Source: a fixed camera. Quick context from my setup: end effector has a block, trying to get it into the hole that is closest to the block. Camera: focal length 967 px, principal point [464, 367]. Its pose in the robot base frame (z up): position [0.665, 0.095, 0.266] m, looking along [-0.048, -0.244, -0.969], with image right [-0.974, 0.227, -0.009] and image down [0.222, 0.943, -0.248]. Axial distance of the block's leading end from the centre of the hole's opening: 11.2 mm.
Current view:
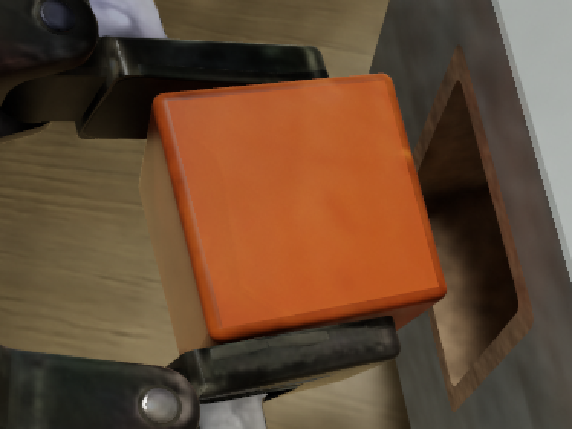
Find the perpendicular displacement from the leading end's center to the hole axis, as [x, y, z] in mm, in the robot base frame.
[-0.1, 6.5, 0.3]
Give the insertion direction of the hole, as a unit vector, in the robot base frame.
[-0.96, 0.00, -0.28]
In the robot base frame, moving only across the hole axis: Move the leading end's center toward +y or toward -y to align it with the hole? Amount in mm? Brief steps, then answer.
Move toward the bottom of the picture ≈ 5.8 mm, along [0.11, 0.92, -0.38]
Move away from the viewer ≈ -2.9 mm, along [0.26, -0.40, -0.88]
y: 5.8 × 0.92 + -2.9 × -0.4 = 6.5 mm
So: 6.5 mm +y
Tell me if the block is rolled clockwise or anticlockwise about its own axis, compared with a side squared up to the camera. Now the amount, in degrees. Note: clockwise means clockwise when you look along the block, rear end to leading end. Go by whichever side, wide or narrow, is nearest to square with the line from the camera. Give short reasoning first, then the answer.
Across its leading end, its midline runs from [362, 117] to [415, 322]
Square to the camera, that would run from [371, 109] to [406, 324]
So it's rolled about 15° anticlockwise
So: 15 degrees anticlockwise
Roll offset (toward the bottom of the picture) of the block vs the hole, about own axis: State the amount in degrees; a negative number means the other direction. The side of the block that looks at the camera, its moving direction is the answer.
10
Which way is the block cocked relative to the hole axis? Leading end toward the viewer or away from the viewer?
away
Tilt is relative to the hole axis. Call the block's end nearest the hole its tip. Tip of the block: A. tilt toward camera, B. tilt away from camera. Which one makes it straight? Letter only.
A
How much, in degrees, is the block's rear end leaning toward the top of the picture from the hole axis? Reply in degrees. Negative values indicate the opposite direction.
-3
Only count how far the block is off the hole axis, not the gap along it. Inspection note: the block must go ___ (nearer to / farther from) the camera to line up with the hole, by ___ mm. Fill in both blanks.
Nearer to, 2.9 mm
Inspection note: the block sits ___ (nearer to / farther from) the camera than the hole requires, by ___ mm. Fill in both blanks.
Farther from, 2.9 mm
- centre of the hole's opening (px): [455, 244]
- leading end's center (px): [389, 218]
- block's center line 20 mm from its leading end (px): [282, 235]
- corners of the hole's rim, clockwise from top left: [458, 74], [521, 307], [452, 389], [406, 196]
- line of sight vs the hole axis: 71 degrees
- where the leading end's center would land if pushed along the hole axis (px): [447, 213]
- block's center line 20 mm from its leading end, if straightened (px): [279, 229]
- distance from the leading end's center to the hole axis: 6.5 mm
